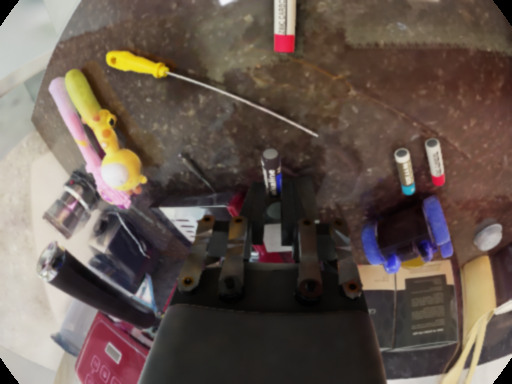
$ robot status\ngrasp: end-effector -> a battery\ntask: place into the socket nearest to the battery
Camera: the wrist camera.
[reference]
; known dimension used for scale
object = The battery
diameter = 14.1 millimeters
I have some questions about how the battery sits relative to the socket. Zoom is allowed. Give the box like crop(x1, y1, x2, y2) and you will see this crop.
crop(230, 120, 340, 230)
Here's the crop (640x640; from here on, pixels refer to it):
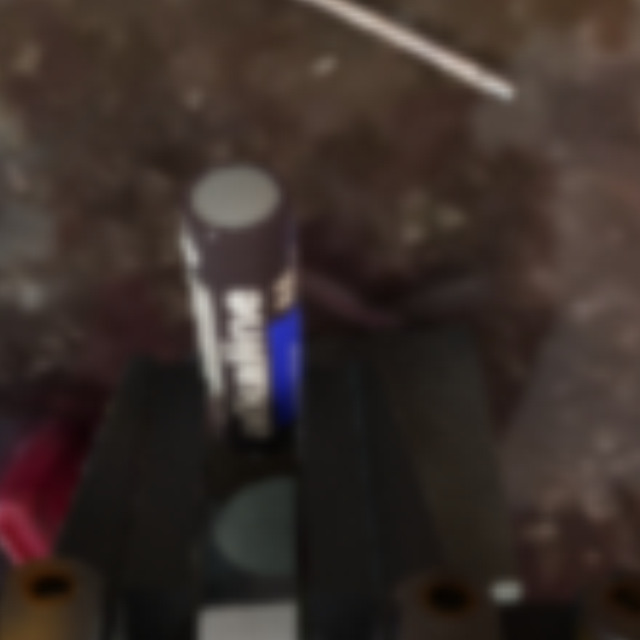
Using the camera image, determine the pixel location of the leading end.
(259, 425)
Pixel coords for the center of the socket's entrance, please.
(279, 524)
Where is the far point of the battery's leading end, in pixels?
(253, 390)
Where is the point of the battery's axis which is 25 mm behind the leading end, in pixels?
(248, 323)
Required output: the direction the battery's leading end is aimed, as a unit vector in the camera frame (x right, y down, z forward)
[0.13, 0.57, 0.81]
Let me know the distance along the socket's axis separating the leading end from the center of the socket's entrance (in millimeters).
10 mm
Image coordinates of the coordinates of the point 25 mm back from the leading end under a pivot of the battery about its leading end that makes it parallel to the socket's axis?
(235, 301)
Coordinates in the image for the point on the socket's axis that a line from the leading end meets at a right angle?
(271, 480)
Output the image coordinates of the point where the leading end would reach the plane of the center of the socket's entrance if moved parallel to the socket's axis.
(267, 469)
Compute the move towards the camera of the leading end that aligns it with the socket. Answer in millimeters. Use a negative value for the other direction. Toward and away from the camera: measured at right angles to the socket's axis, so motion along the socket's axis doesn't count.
12
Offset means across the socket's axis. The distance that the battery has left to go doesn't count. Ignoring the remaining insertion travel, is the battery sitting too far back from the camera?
Yes.
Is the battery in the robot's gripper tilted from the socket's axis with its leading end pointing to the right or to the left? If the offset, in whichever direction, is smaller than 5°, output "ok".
ok
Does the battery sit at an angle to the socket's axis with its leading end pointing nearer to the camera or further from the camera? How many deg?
Further, 11°
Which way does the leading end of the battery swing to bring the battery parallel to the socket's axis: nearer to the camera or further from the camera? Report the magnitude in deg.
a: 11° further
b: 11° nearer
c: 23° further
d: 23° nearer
b
